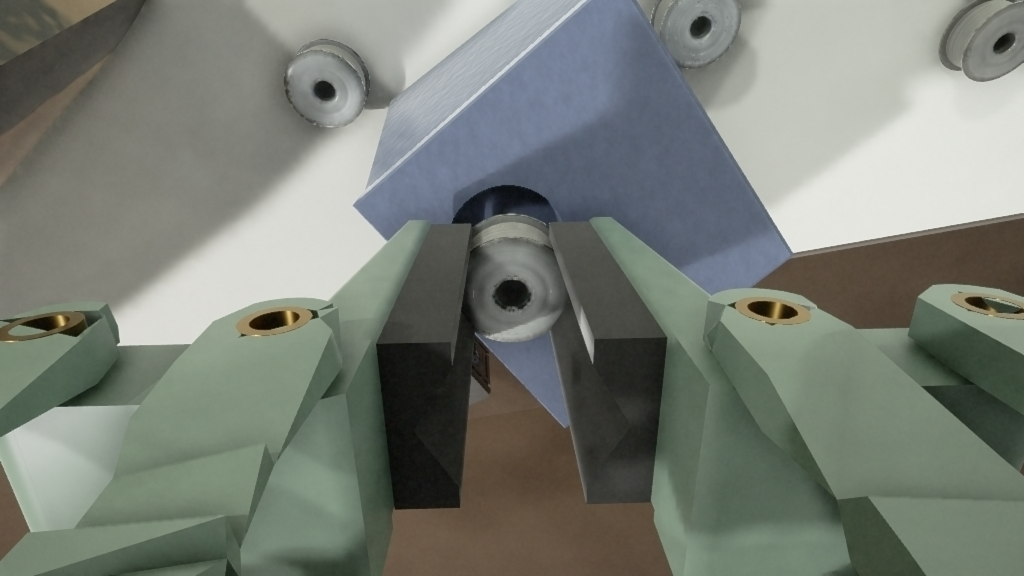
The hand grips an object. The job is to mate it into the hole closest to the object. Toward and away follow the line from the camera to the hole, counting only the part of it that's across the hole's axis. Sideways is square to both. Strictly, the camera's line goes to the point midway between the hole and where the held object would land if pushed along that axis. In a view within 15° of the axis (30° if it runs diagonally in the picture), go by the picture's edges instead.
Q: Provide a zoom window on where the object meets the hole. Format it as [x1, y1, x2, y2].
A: [430, 160, 640, 370]
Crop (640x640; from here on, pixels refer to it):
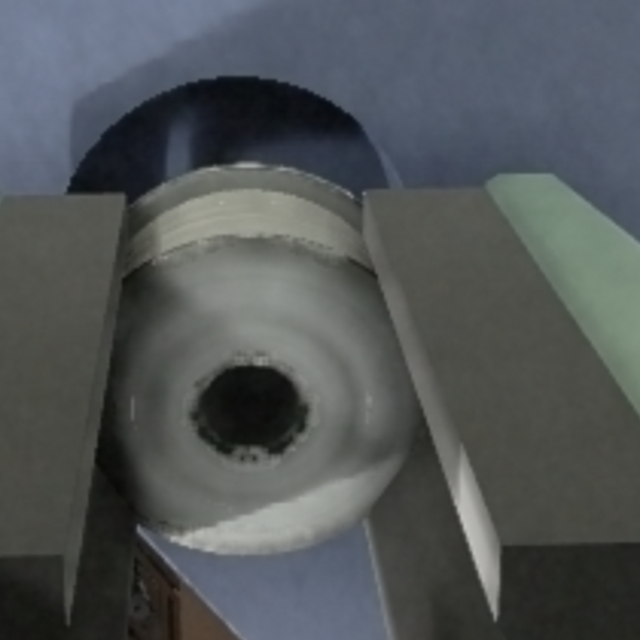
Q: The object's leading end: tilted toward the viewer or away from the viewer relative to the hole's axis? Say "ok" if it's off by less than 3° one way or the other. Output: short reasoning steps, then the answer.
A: Leading end at x=247, y=316
10 mm back along its center line: x=250, y=395
If it were straight, that would be at x=267, y=365
The difference has a component of 22.3 px away from the viewer
At about 15.72 px/mm, that's 22.3 / 15.72 = 1.4 mm
Its back end leans asin(1.4 / 10) = 8° that way, so its leading end points toward the viewer
=> toward
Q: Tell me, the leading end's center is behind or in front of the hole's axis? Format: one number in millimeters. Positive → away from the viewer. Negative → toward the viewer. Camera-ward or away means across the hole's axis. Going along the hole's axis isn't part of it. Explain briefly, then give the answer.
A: Leading end at x=247, y=316, hole at x=235, y=259
Gap along the axis ≈ 7.1 mm
Pushed straight in, it lands at x=234, y=286
Its miss has a component of 24.2 px away from the viewer
Scale that way ≈ 13.92 px/mm
Offset = 24.2 / 13.92 = 1.7 mm
=> 1.7
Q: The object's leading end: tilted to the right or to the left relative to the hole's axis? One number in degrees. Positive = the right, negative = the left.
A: 9
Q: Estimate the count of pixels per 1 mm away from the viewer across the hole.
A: 14.0
